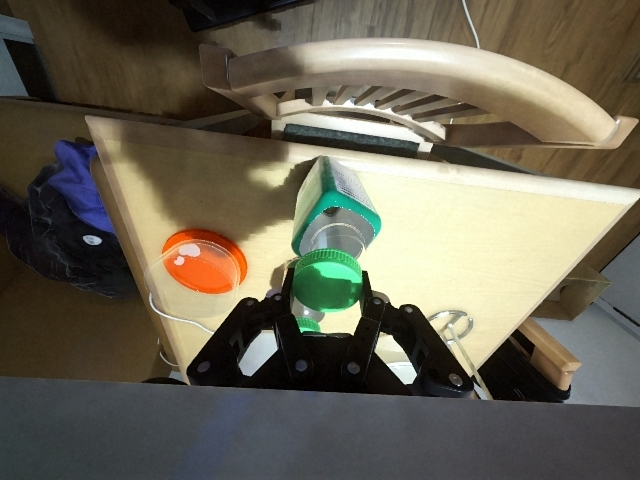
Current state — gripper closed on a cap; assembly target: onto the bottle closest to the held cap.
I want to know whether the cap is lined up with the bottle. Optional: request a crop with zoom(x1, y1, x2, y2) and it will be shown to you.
zoom(270, 200, 390, 320)
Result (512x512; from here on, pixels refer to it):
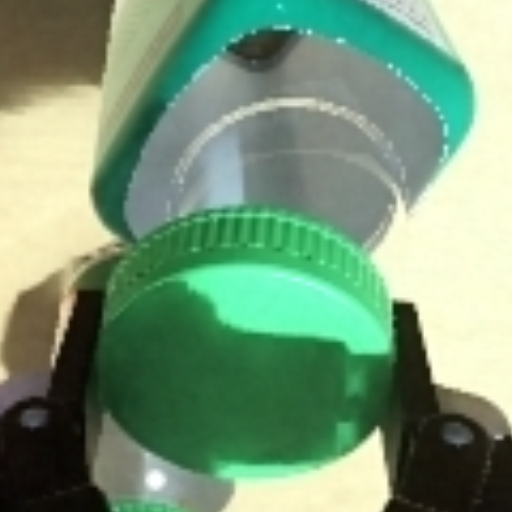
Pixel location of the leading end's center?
[247, 322]
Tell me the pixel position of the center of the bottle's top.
[287, 208]
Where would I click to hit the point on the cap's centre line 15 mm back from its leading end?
[244, 375]
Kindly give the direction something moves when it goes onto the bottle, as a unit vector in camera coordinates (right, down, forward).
[-0.02, -0.54, 0.84]
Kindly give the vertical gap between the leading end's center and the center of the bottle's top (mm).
36.0 mm
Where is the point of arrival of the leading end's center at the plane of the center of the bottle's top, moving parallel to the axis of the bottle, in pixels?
[238, 219]
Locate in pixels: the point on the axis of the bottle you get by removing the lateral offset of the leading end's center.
[303, 309]
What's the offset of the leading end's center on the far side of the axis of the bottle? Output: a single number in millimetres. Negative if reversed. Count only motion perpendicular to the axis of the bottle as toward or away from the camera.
1.7
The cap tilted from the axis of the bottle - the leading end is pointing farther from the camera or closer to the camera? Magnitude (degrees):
Closer, 1 deg
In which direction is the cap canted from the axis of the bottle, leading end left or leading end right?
Right
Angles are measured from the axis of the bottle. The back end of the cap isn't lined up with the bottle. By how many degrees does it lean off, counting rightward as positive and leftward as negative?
-5°
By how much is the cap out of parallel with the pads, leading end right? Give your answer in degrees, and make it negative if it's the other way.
1
